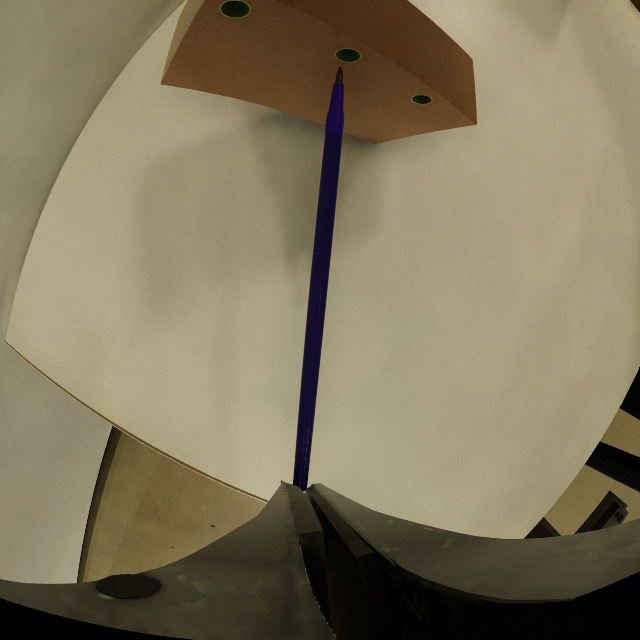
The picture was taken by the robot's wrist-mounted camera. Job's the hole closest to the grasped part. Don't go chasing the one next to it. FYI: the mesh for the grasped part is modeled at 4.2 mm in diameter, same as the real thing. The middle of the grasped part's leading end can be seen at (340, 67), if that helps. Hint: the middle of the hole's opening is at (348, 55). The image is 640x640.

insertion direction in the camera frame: [0.07, -0.98, -0.20]
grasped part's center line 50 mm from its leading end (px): (320, 269)

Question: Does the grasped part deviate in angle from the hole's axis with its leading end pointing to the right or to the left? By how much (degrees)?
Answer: right, 1°
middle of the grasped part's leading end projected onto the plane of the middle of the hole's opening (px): (341, 59)
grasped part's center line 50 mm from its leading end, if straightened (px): (325, 269)
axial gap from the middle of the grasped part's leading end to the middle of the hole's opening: 3 mm
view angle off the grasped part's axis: 57°

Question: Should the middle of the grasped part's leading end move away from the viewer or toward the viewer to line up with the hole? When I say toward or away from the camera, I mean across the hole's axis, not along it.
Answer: toward

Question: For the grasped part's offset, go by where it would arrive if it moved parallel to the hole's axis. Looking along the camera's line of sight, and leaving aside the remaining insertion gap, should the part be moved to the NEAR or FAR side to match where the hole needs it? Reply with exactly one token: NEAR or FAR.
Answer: NEAR
